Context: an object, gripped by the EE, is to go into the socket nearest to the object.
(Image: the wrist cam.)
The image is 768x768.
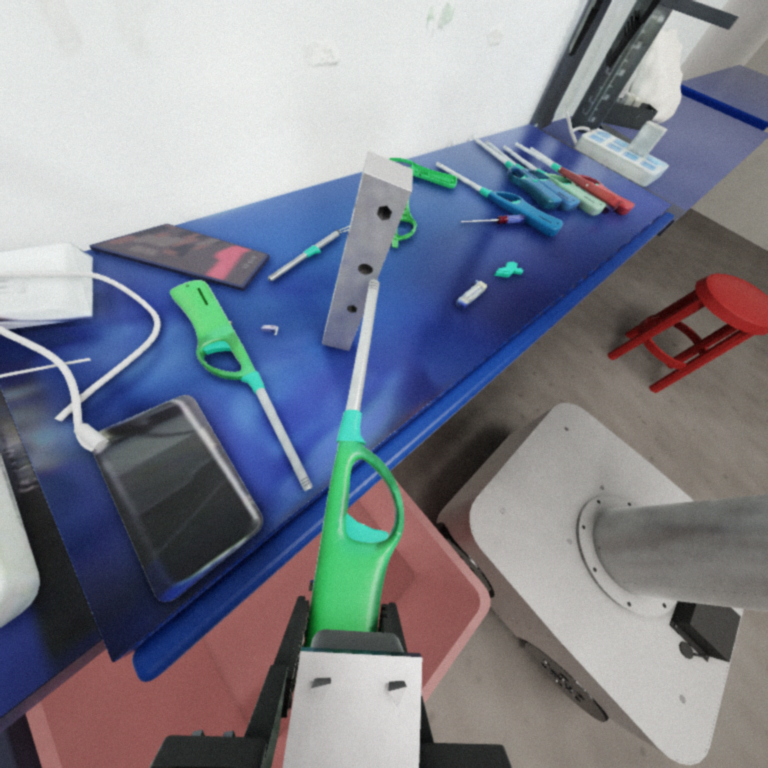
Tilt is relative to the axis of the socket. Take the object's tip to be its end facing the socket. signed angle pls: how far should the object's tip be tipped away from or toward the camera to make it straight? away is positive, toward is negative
+5°
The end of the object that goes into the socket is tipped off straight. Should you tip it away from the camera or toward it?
away
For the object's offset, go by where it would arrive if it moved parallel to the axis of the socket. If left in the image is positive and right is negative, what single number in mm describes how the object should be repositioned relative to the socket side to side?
+8.5 mm
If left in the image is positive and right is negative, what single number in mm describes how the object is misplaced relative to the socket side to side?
-8.5 mm
